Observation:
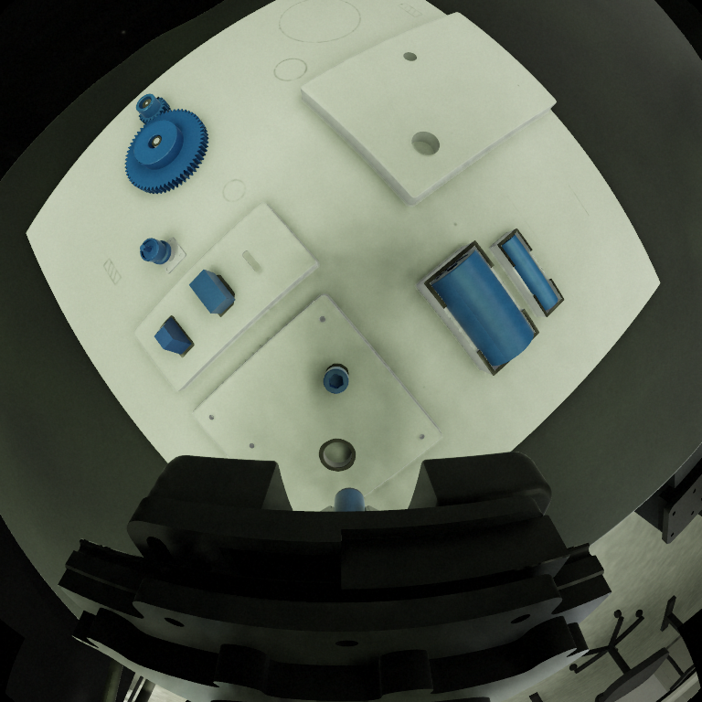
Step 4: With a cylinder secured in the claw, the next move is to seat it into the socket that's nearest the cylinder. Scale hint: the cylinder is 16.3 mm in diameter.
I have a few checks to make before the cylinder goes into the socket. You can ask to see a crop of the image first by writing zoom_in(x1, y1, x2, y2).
zoom_in(280, 400, 420, 540)
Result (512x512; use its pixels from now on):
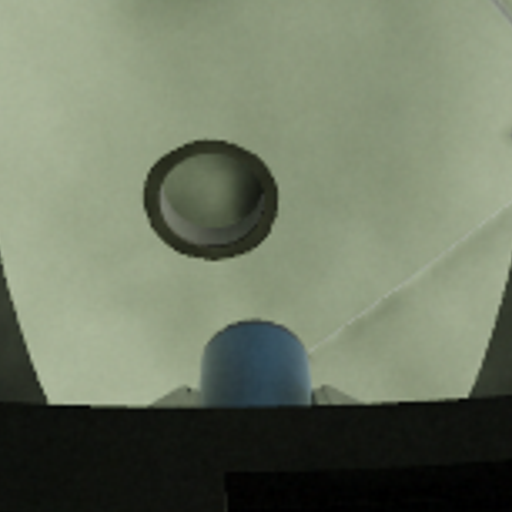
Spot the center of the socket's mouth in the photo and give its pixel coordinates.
[211, 201]
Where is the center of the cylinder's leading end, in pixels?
[254, 366]
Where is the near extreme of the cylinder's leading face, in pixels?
[256, 318]
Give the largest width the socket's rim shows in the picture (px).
105
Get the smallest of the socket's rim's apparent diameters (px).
94
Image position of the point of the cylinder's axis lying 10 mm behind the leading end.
[255, 396]
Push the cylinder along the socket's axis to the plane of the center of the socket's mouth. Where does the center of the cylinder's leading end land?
[253, 290]
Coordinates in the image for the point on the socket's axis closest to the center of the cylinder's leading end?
[207, 269]
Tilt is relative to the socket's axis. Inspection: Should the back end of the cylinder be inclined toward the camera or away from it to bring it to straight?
The back end should be inclined 5° away from the camera.
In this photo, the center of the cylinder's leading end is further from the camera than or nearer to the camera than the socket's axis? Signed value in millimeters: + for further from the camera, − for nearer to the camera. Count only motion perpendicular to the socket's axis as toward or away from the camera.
16.6
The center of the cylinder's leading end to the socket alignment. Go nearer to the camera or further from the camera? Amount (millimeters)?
16.6 mm nearer
